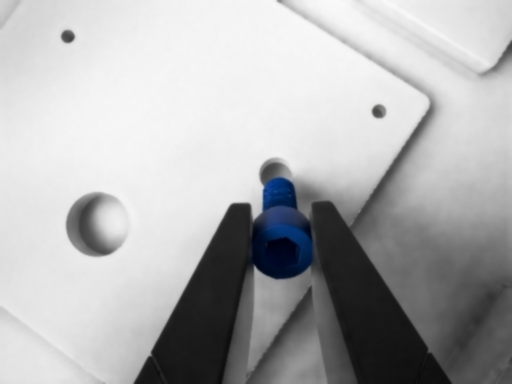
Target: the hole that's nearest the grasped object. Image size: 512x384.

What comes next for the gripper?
Tilt the grasped object's rear end 29° up in the image, pivoting on its bottom. Shift the grasped object 0.6 mm left and 4.9 mm up in the image. Then slide it straight in.
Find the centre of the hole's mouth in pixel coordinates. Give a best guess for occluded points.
(276, 174)
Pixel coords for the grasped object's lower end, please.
(278, 191)
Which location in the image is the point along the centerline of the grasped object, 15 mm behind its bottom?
(280, 220)
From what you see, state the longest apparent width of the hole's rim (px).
34
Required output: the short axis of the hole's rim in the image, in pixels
33
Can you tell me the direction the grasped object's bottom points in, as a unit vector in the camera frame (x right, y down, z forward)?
[0.03, -0.43, 0.90]
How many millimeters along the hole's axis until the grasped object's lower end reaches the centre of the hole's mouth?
Hard to tell from nearly end-on: probably 0 to 13 mm. A look from the side would settle it.
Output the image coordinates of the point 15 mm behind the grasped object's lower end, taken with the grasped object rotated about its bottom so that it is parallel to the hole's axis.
(279, 186)
